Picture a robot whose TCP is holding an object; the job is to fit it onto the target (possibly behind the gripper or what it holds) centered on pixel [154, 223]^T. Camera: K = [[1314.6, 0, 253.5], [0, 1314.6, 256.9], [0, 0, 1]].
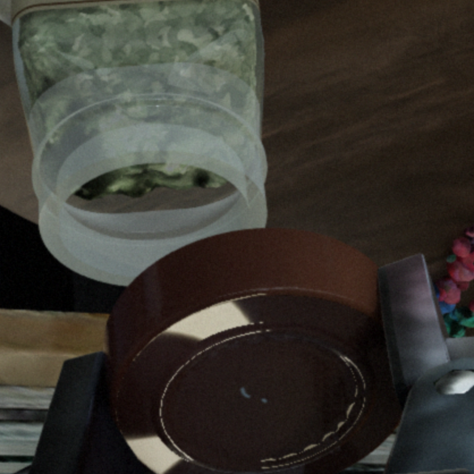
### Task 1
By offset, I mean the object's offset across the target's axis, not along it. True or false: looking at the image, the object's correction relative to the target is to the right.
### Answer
False
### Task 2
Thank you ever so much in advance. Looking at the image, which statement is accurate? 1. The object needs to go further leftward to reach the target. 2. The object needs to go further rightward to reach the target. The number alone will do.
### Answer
1
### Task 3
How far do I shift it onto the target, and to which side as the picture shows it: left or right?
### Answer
13.5 mm to the left
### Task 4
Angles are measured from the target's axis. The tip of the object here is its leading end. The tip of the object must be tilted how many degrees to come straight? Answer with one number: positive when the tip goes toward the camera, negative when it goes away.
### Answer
+12°
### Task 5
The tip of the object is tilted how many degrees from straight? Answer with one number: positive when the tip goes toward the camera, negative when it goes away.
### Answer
-12°
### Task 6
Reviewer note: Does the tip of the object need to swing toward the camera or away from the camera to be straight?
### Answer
The tip needs to swing 12° toward the camera.
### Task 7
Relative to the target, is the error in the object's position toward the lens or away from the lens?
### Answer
Toward the lens
